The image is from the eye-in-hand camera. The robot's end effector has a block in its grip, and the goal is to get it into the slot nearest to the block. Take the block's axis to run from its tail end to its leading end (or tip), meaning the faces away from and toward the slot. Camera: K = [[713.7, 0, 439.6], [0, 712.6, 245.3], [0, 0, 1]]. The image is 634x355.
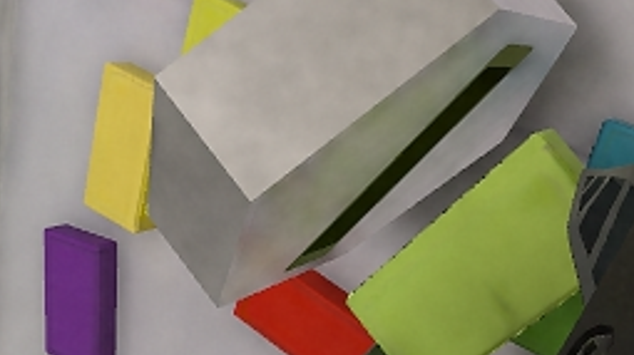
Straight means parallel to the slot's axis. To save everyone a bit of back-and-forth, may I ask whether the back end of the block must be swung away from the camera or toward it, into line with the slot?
Toward
